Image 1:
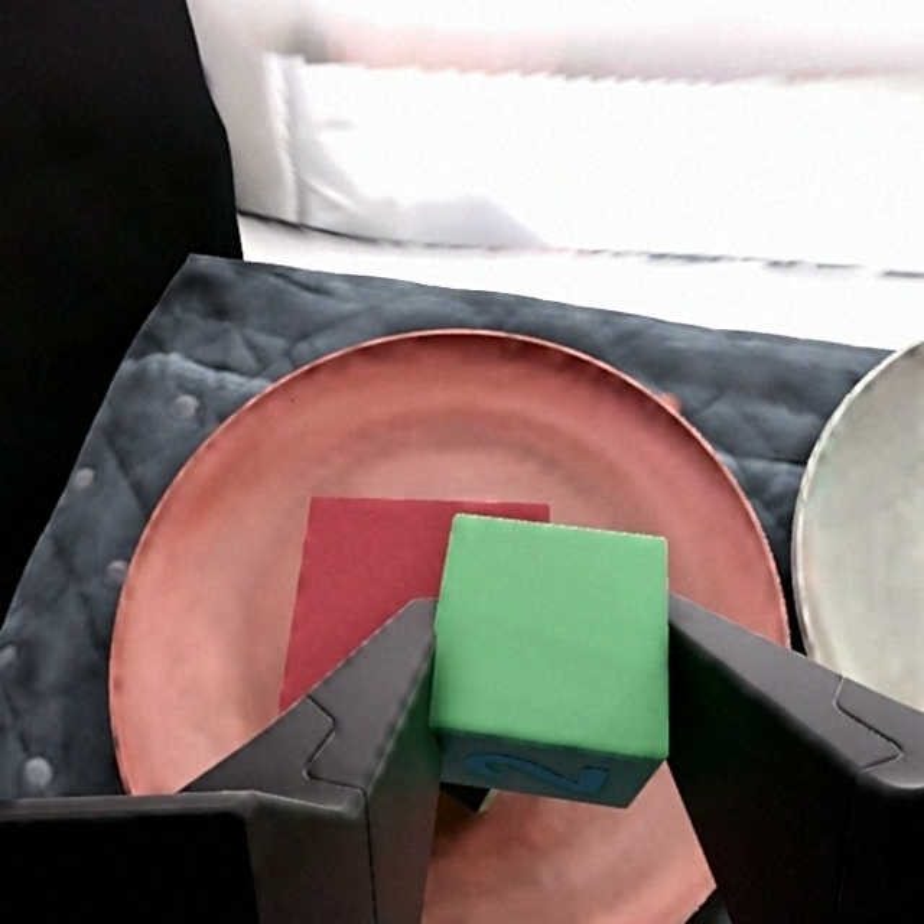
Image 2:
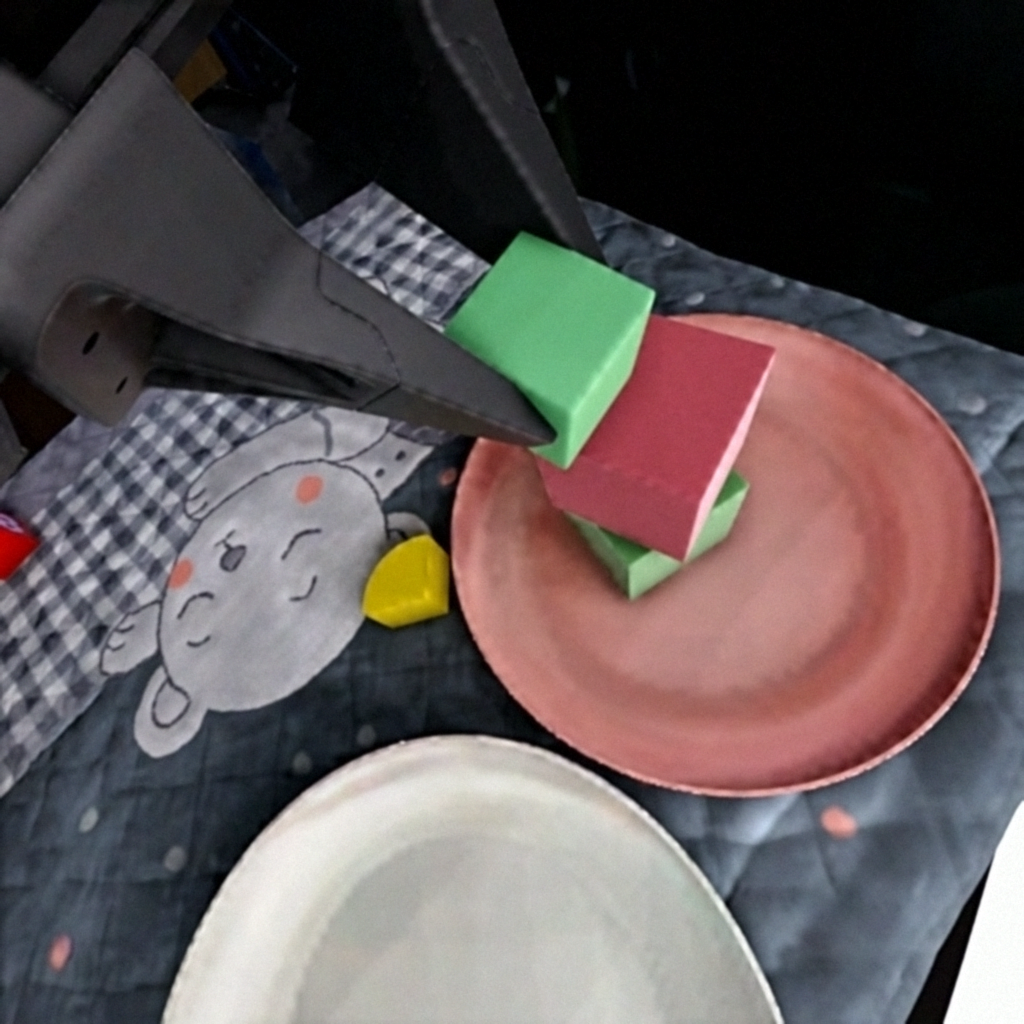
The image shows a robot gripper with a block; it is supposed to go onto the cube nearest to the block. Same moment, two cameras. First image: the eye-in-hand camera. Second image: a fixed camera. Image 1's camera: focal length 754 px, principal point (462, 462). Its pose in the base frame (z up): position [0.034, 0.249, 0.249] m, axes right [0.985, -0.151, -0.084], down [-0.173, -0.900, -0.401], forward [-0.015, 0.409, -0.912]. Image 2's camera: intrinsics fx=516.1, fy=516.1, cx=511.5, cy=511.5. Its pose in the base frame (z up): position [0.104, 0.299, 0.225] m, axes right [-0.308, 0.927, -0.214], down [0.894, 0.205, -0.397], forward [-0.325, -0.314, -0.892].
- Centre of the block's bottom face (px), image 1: (537, 697)
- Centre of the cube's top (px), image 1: (417, 619)
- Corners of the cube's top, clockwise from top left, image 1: (309, 493), (551, 501), (546, 768), (269, 750)
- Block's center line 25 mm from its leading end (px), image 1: (548, 634)
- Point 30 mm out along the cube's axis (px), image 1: (390, 578)
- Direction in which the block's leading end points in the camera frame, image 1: [0.02, 0.58, 0.82]
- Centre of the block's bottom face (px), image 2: (546, 391)
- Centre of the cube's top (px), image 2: (648, 389)
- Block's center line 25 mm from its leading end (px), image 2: (546, 326)
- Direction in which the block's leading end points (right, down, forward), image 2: [0.06, 0.27, 0.96]
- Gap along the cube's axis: 21 mm
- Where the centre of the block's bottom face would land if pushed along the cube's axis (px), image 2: (558, 438)
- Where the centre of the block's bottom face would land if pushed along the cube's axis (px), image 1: (536, 710)

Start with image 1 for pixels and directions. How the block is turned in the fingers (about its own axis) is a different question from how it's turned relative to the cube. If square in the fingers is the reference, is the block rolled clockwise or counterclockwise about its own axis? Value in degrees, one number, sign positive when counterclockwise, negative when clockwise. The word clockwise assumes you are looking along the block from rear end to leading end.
-10

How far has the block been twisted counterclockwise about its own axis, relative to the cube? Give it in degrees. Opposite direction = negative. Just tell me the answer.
-4

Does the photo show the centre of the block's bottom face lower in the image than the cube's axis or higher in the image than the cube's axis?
Lower

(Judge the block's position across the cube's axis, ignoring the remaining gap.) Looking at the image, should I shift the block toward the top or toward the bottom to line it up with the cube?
Shift it toward the top of the image.

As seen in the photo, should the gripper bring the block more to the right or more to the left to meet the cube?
It should bring it more to the left.

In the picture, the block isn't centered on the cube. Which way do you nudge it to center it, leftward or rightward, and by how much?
Leftward, 22 mm

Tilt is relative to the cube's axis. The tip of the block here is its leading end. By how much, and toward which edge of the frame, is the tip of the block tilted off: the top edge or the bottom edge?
12° toward the bottom edge

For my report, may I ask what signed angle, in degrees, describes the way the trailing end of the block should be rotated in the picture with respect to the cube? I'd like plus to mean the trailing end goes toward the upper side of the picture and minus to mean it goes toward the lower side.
-12°

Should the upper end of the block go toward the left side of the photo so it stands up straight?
Yes

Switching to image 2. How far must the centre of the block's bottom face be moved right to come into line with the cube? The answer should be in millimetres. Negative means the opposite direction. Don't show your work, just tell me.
25
